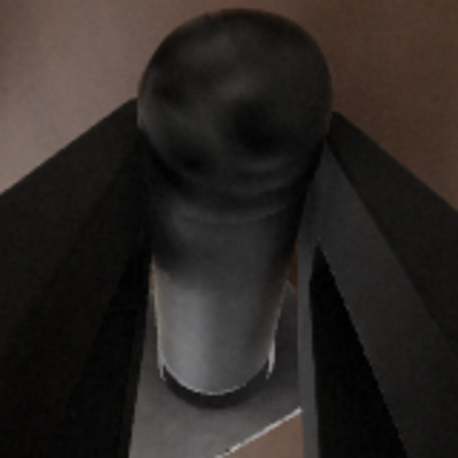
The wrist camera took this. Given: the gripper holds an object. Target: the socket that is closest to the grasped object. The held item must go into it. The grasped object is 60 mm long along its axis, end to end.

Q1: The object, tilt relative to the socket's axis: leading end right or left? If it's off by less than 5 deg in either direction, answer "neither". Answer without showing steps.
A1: neither
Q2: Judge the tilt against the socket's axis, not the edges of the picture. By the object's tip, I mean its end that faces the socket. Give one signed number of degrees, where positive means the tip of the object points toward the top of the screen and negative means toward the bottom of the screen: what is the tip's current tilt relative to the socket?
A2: -15
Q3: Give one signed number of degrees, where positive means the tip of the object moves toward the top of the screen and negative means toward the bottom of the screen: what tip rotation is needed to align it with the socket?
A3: 15
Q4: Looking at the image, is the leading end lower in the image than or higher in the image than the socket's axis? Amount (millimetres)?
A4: 0.1 mm lower
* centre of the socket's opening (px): [216, 353]
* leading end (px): [212, 352]
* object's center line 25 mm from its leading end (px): [218, 267]
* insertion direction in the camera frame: [-0.06, 0.38, 0.92]
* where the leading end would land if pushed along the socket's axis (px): [212, 353]
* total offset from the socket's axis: 0.5 mm
